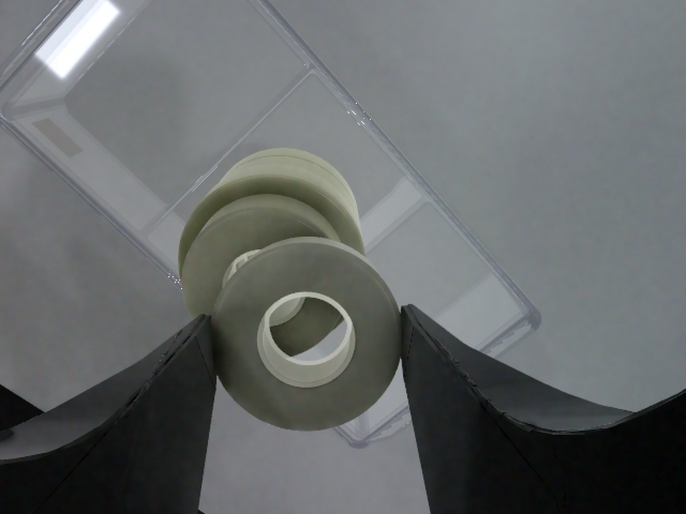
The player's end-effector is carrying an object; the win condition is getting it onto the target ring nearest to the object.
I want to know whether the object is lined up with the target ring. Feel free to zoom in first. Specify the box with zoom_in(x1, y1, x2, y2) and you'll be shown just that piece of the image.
zoom_in(140, 120, 530, 510)
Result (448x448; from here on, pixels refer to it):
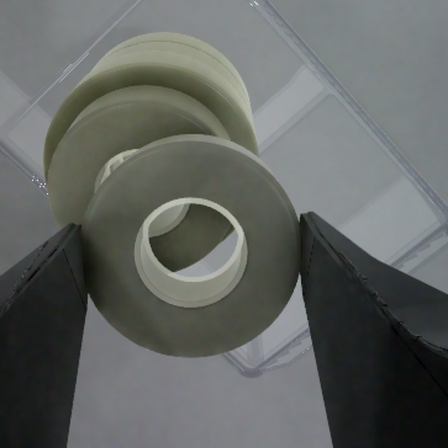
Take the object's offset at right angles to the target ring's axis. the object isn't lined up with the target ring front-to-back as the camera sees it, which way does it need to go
forward, toward the camera
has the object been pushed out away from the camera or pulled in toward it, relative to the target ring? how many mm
pushed out away from the camera, 3 mm
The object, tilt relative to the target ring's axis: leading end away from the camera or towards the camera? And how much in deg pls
Away, 12 deg
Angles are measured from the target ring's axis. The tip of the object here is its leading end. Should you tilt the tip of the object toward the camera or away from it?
toward
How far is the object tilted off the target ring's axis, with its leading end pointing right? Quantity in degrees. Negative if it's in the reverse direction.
2
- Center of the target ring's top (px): (142, 194)
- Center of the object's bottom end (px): (193, 233)
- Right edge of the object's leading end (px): (291, 248)
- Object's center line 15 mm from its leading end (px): (191, 249)
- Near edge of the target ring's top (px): (156, 103)
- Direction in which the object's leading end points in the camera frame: [-0.03, -0.13, 0.99]
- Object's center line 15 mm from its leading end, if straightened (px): (191, 263)
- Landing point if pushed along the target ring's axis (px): (194, 214)
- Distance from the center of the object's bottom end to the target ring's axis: 14 mm
